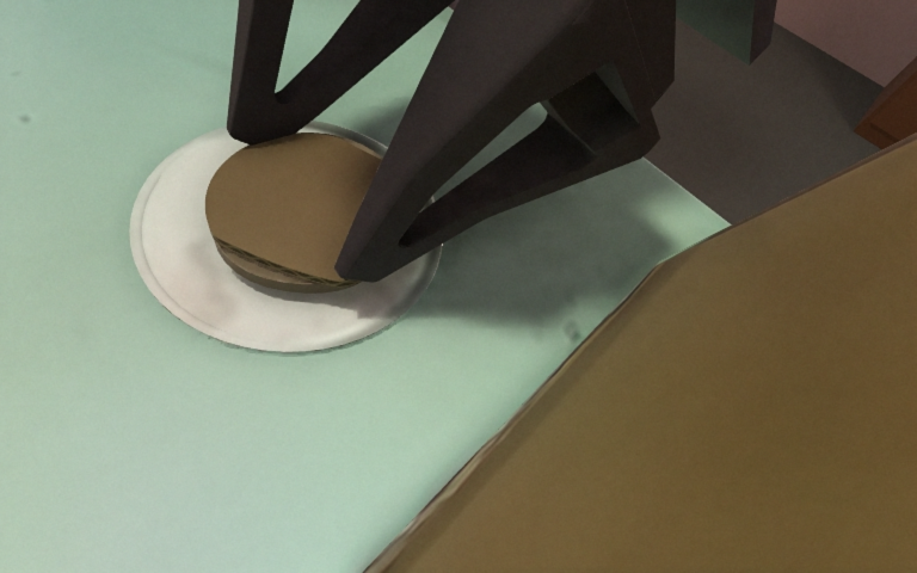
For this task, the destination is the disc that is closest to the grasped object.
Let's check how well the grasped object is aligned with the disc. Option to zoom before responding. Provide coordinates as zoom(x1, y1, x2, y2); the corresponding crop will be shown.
zoom(80, 60, 490, 470)
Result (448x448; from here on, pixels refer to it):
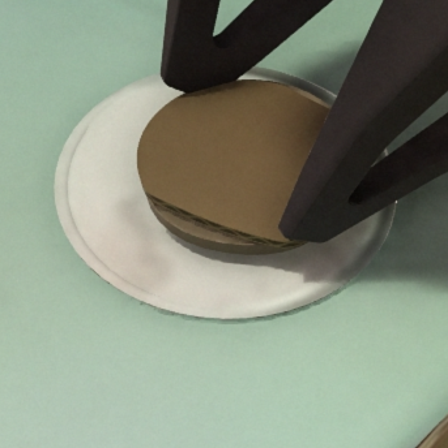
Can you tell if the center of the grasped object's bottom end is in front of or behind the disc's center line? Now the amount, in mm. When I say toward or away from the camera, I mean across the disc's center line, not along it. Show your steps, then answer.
Leading end at [256, 162], disc at [252, 152]
Gap along the axis ≈ 1.5 mm
Pushed straight on, it lands at [256, 166]
Its miss has a component of 13.5 px toward the viewer
Scale that way ≈ 2.97 px/mm
Offset = 13.5 / 2.97 = 4.5 mm
So: In front, 4.5 mm
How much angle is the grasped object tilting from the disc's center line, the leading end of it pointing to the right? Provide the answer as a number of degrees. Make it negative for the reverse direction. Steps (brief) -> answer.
Leading end at [256, 162]
10 mm back along its center line: [255, 134]
If it were straight, that would be at [254, 133]
The difference has a component of 0.6 px to the right
At about 4.43 px/mm, that's 0.6 / 4.43 = 0.1 mm
Its upper end leans asin(0.1 / 10) = 1° that way, so its leading end points to the left
So: -1
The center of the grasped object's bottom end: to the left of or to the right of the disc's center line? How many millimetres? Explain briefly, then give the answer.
Leading end at [256, 162], disc at [252, 152]
Gap along the axis ≈ 1.5 mm
Pushed straight on, it lands at [256, 166]
Its miss has a component of 2.8 px to the right
Scale that way ≈ 4.1 px/mm
Offset = 2.8 / 4.1 = 0.7 mm
So: Right, 0.7 mm
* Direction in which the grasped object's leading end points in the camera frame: [-0.22, 0.54, 0.81]
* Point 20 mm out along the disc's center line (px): [250, 92]
